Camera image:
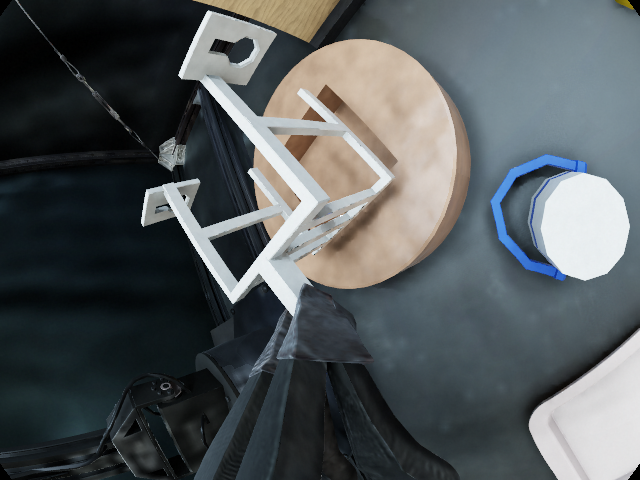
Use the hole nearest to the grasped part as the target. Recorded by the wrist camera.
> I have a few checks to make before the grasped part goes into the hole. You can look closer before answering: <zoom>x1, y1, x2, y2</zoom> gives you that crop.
<zoom>110, 0, 470, 360</zoom>
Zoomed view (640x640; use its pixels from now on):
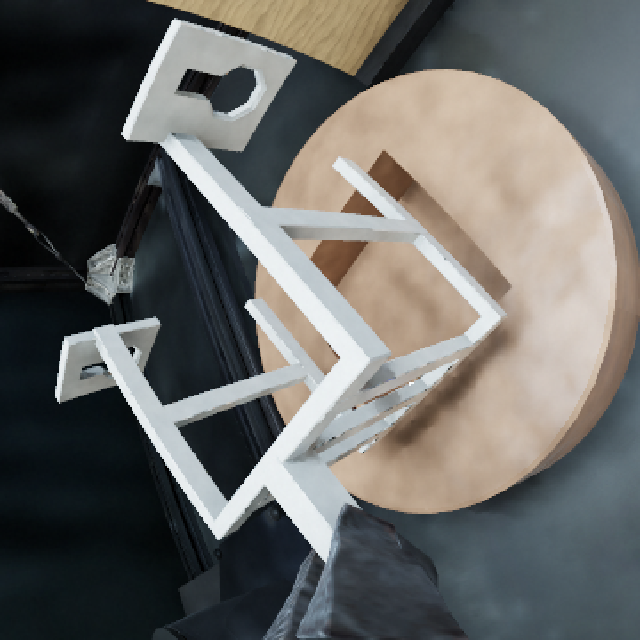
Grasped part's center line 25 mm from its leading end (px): (313, 315)
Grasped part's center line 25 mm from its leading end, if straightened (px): (302, 302)
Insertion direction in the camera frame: [0.68, -0.13, 0.72]
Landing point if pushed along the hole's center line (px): (395, 309)
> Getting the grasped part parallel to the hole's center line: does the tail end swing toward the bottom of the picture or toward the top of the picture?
Up
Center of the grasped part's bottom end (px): (362, 306)
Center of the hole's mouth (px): (381, 283)
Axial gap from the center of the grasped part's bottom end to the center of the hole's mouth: 17.0 mm
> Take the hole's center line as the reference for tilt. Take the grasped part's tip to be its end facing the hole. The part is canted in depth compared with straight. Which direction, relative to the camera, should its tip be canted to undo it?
Toward the camera
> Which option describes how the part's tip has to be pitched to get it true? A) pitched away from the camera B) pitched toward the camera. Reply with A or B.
B
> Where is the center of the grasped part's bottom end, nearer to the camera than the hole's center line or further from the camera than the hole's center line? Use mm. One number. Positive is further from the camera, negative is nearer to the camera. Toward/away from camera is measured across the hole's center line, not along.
-8.2
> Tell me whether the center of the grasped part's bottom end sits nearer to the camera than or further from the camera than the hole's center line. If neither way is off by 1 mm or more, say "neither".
Nearer
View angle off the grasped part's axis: 34.6 degrees
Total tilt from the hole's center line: 13.3 degrees
